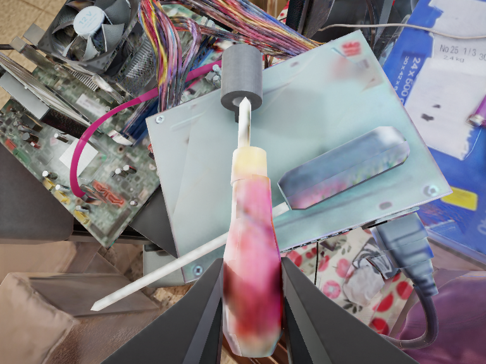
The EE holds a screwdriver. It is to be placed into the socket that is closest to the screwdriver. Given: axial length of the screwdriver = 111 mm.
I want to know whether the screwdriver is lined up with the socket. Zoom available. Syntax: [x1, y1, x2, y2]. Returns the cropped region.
[190, 40, 310, 160]
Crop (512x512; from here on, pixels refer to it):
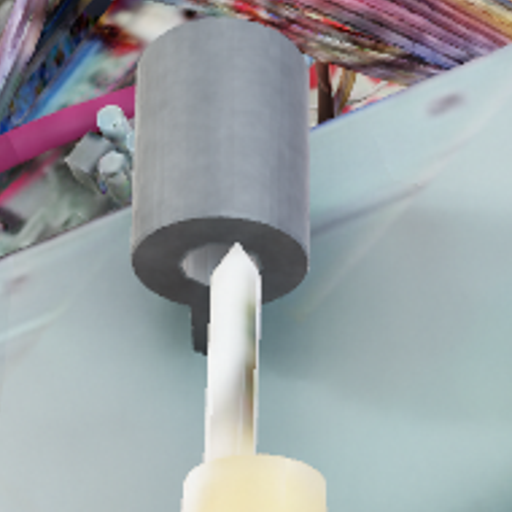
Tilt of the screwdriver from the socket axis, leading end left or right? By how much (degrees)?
Right, 1°
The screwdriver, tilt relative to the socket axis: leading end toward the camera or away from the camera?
Away
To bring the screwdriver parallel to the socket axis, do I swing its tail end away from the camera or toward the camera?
Away
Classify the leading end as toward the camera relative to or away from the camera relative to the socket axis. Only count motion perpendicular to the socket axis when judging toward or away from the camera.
Toward
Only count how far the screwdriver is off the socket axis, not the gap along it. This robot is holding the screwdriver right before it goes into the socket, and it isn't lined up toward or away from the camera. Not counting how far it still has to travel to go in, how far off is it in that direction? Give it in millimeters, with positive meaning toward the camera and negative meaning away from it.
+9.2 mm
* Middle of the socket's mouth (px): (220, 266)
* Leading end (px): (237, 241)
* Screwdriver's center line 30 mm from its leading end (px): (230, 475)
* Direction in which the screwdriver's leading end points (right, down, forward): [0.03, -0.94, 0.34]
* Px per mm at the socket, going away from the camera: 4.2
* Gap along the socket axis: 2.1 mm
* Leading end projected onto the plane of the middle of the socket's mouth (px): (237, 225)
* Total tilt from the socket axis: 6°
